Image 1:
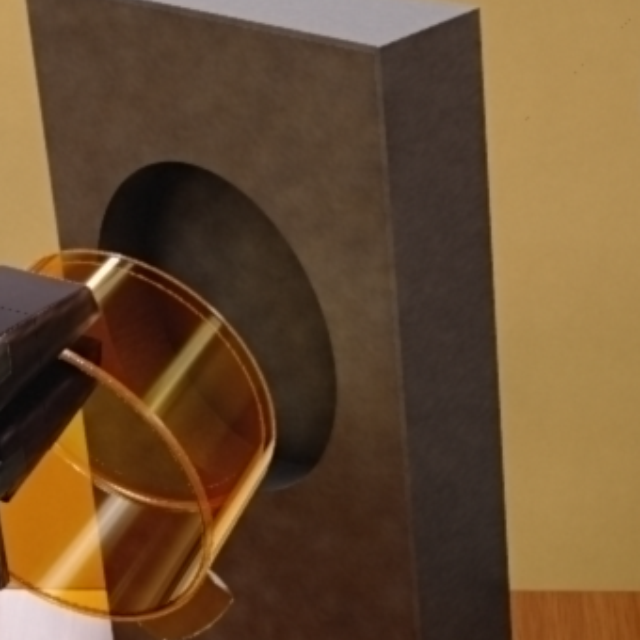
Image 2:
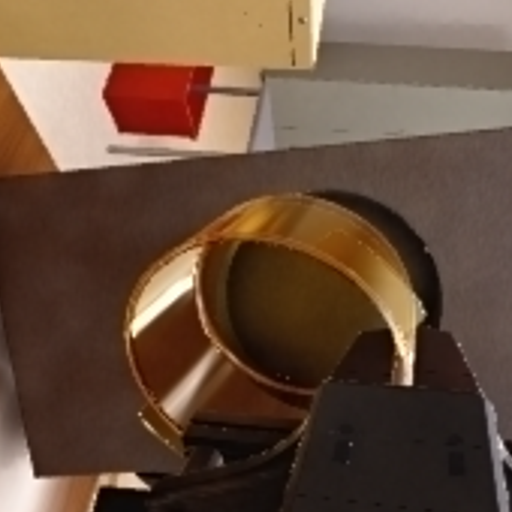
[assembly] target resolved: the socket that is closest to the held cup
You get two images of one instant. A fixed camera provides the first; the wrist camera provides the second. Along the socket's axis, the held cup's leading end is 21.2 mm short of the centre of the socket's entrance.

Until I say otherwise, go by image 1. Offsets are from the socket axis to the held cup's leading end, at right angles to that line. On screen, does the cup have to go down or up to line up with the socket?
Up
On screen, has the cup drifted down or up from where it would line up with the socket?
Down
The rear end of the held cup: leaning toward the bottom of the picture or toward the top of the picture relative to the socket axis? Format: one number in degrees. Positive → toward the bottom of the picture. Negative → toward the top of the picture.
19
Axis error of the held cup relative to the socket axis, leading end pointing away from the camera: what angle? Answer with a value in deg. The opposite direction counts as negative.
10
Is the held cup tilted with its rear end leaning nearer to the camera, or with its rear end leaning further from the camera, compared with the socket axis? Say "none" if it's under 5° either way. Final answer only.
nearer
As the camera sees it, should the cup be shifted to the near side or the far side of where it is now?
the near side
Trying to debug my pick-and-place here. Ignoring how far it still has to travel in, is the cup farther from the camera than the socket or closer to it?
Farther
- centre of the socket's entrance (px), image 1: [210, 328]
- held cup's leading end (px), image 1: [133, 380]
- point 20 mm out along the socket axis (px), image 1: [149, 357]
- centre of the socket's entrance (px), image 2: [327, 305]
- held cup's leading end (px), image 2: [300, 302]
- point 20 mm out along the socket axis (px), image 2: [324, 317]
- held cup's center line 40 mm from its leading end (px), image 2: [263, 372]
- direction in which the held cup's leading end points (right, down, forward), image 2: [0.22, -0.49, 0.85]
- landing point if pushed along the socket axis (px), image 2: [306, 292]
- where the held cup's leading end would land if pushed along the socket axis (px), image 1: [197, 350]
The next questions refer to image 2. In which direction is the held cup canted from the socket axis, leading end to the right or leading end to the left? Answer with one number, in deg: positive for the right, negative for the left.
10
